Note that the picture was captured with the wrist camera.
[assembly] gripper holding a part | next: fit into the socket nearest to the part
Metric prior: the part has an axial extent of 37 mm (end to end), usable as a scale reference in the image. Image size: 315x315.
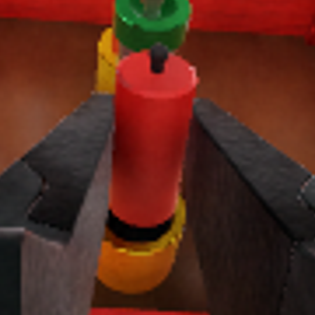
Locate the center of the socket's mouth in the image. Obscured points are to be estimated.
(137, 207)
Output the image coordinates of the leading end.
(141, 201)
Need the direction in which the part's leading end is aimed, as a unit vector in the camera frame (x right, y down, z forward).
[-0.06, 0.85, 0.53]
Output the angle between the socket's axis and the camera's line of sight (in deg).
31°
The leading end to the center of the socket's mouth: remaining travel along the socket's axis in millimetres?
4.2 mm
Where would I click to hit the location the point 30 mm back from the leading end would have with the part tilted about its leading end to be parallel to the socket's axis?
(158, 104)
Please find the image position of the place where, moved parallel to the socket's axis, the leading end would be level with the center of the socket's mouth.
(139, 212)
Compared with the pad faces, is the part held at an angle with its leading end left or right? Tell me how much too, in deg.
0°
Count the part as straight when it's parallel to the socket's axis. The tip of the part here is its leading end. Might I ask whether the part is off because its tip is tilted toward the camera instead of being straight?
Yes
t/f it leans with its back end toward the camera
false
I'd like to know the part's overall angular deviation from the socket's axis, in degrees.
12°
